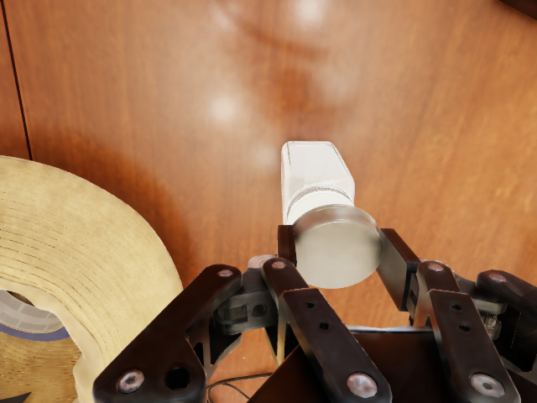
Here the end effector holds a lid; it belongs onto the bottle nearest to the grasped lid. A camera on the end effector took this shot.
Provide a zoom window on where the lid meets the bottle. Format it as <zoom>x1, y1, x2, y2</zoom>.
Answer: <zoom>220, 130, 410, 320</zoom>
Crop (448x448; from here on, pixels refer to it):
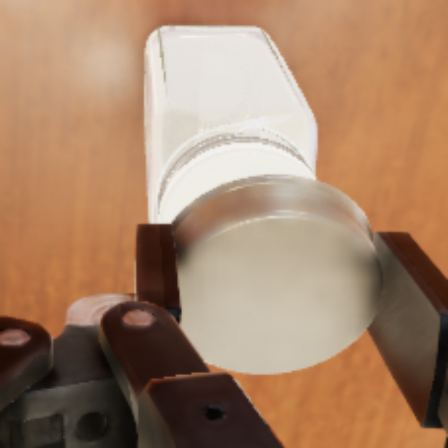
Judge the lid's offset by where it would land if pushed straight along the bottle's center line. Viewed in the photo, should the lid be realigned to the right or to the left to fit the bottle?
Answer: Left
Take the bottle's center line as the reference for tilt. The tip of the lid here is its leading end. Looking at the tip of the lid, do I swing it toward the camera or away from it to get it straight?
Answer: Away
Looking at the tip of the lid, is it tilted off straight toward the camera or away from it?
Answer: Toward
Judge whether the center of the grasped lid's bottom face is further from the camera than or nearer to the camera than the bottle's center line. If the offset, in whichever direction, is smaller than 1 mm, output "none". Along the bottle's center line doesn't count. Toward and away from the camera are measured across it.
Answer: nearer
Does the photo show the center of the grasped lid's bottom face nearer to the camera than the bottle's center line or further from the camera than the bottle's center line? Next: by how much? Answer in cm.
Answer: 0.43 cm nearer
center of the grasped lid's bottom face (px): (264, 261)
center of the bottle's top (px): (243, 228)
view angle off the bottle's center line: 30 deg
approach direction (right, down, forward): [0.02, -0.42, 0.91]
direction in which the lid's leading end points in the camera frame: [0.00, -0.56, 0.83]
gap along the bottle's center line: 2.27 cm
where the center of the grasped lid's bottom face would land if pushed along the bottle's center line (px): (249, 210)
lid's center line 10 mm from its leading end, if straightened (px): (271, 287)
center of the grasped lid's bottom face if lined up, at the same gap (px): (257, 280)
